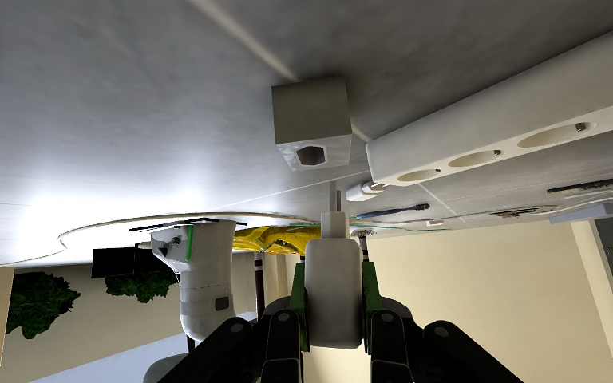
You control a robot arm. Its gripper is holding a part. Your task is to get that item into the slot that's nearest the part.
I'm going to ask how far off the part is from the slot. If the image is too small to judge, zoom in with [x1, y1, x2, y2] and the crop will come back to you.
[150, 80, 440, 370]
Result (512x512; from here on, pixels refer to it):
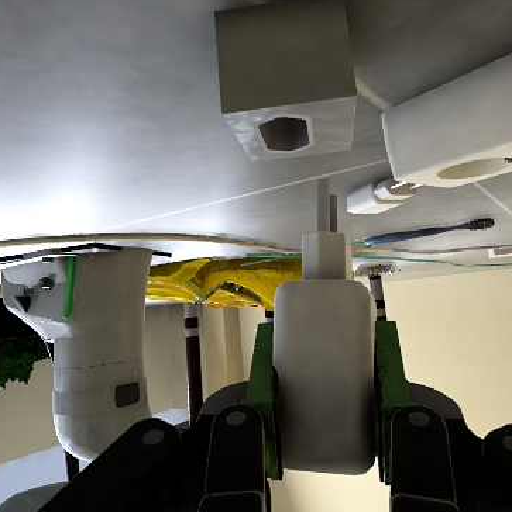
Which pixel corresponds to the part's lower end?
x=327, y=188
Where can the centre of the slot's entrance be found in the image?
x=285, y=135
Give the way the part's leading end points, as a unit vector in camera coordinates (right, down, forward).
[0.02, -0.96, 0.28]
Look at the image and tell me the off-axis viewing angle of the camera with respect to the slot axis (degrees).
70 degrees
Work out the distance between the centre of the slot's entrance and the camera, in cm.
16.3 cm
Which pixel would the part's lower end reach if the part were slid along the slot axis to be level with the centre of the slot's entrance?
x=320, y=131
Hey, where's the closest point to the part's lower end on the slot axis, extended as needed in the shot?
x=291, y=192
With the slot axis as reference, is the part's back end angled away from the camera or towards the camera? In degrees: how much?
Towards, 4 degrees
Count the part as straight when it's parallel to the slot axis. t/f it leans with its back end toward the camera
true
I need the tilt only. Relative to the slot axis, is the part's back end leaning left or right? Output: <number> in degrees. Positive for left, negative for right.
+6
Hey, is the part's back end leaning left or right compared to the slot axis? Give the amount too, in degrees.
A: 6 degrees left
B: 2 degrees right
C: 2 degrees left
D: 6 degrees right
A
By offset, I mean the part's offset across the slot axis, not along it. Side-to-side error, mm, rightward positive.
12.1 mm
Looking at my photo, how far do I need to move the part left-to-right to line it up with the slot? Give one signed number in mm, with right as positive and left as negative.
-12.1 mm
